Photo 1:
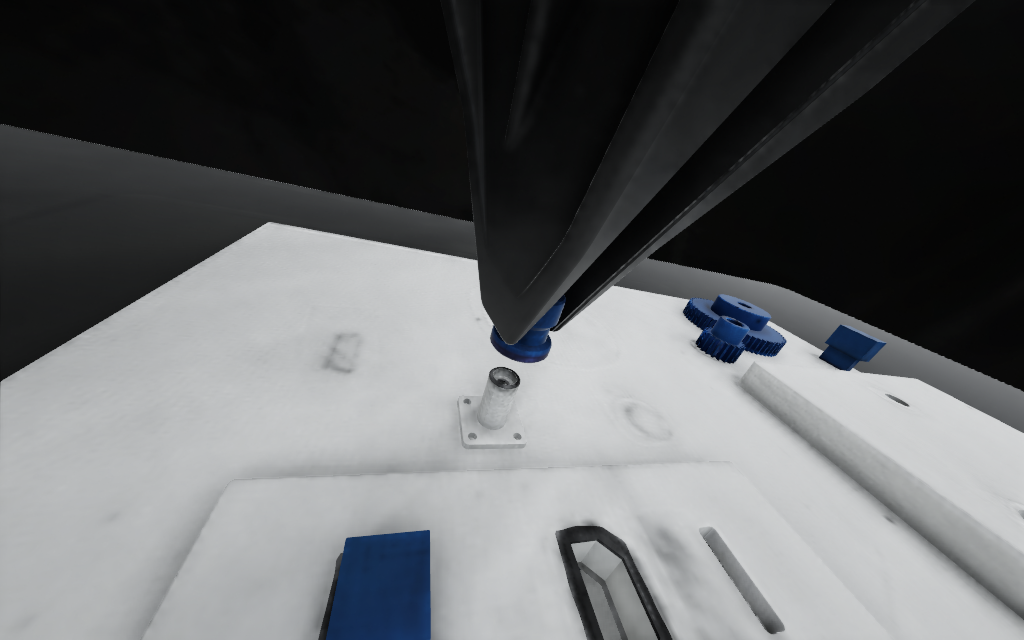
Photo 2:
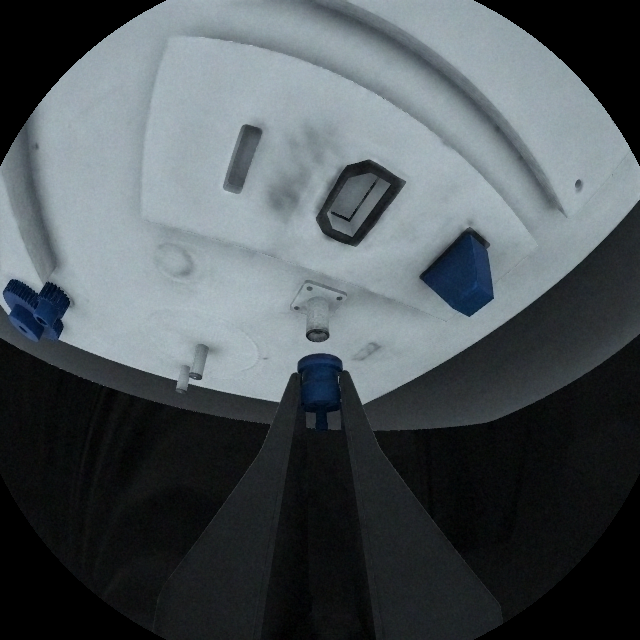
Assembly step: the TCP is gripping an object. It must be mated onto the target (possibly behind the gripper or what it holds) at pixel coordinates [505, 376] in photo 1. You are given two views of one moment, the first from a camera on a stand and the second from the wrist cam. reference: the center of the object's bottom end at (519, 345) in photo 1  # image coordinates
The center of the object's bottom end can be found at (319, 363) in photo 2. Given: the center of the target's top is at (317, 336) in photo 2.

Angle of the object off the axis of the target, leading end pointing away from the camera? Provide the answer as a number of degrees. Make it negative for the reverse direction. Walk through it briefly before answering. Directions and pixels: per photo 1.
Leading end at (519, 345)
10 mm back along its center line: (530, 308)
If it were straight, that would be at (531, 308)
The difference has a component of 0.3 px toward the camera
At about 1.79 px/mm, that's 0.3 / 1.79 = 0.2 mm
Its rear end leans asin(0.2 / 10) = 1° that way, so its leading end points away from the camera
So: 1
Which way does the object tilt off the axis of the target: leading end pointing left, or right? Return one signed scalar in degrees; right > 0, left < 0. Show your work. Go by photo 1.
Leading end at (519, 345)
10 mm back along its center line: (530, 308)
If it were straight, that would be at (531, 308)
The difference has a component of 0.5 px left
At about 4.47 px/mm, that's 0.5 / 4.47 = 0.1 mm
Its rear end leans asin(0.1 / 10) = 1° that way, so its leading end points right
So: 1
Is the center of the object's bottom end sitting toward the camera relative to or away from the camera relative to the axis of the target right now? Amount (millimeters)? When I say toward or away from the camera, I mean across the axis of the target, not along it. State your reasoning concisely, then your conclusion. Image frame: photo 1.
Photo 1: leading end at (519, 345), target at (505, 376)
Photo 2: leading end at (319, 363), target at (317, 336)
Let g be the gap along the axis, d the offset away from photo 1's camera, and s the offset to the right in photo 1
s ≈ 0.8 mm
In photo 1 it looks 8.0 mm out along the axis: 0.8 g + 0.6 d = 8.0
In photo 2 it looks 0.7 mm across the axis (right is positive): -0.76 d - 0.65 s = 0.7
Solving: g = 11.2 mm, d = -1.6 mm
So: Toward, 1.6 mm
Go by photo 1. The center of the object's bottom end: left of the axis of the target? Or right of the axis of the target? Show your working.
Leading end at (519, 345), target at (505, 376)
Gap along the axis ≈ 11.1 mm
Pushed straight on, it lands at (507, 381)
Its miss has a component of 3.3 px right
Scale that way ≈ 3.91 px/mm
Offset = 3.3 / 3.91 = 0.8 mm
So: Right
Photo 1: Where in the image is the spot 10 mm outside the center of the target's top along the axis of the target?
(515, 344)
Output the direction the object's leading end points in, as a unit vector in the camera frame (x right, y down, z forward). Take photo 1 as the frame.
[-0.25, 0.85, 0.46]
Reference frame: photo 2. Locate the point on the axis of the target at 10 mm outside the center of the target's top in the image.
(317, 362)
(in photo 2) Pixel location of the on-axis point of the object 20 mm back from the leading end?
(321, 424)
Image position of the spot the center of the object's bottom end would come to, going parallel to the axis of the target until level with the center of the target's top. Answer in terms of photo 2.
(319, 334)
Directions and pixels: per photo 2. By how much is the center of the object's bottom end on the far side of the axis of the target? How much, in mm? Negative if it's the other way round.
-1.7
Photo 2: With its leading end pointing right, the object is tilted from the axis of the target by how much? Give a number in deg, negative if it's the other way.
-1
